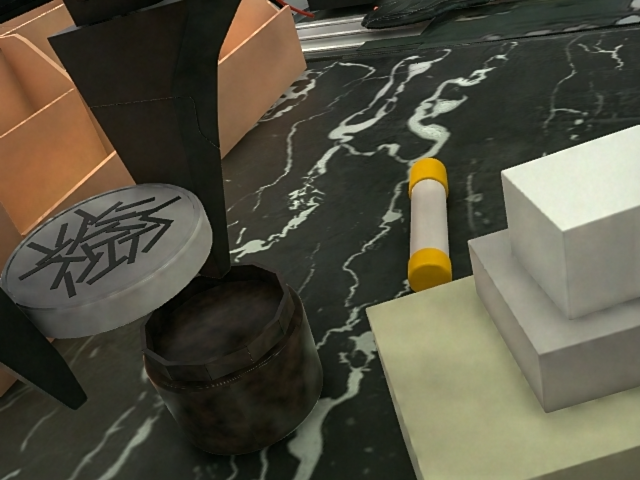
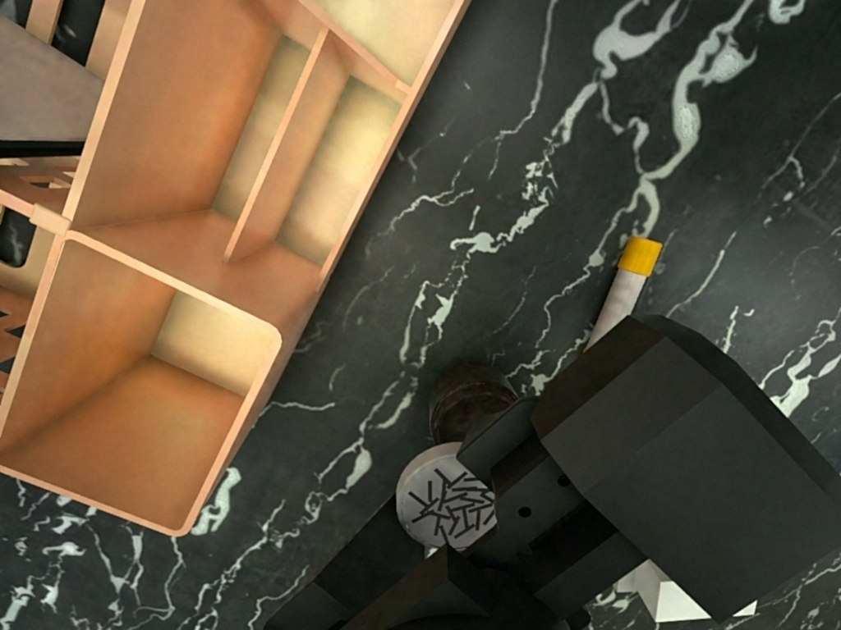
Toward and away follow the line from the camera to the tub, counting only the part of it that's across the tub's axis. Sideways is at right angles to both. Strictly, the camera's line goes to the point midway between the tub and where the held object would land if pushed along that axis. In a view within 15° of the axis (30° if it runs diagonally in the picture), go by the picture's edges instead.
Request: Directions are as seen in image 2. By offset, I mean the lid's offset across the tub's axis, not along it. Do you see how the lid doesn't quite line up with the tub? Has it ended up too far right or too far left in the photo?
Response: It's ended up too far left.
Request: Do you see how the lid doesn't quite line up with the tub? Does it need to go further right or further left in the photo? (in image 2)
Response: It needs to go further right.
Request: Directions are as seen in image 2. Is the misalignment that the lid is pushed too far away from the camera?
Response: Yes
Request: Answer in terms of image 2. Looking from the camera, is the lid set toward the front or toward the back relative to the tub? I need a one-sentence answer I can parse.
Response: It is set toward the back.
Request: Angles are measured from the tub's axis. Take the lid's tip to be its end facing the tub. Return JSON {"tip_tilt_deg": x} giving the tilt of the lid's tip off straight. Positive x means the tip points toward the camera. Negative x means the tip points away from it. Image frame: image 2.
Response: {"tip_tilt_deg": 2.9}
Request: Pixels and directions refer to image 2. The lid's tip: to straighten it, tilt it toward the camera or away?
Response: Away, by 2.9°.
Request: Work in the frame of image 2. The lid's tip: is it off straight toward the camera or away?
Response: Toward, by 2.9°.
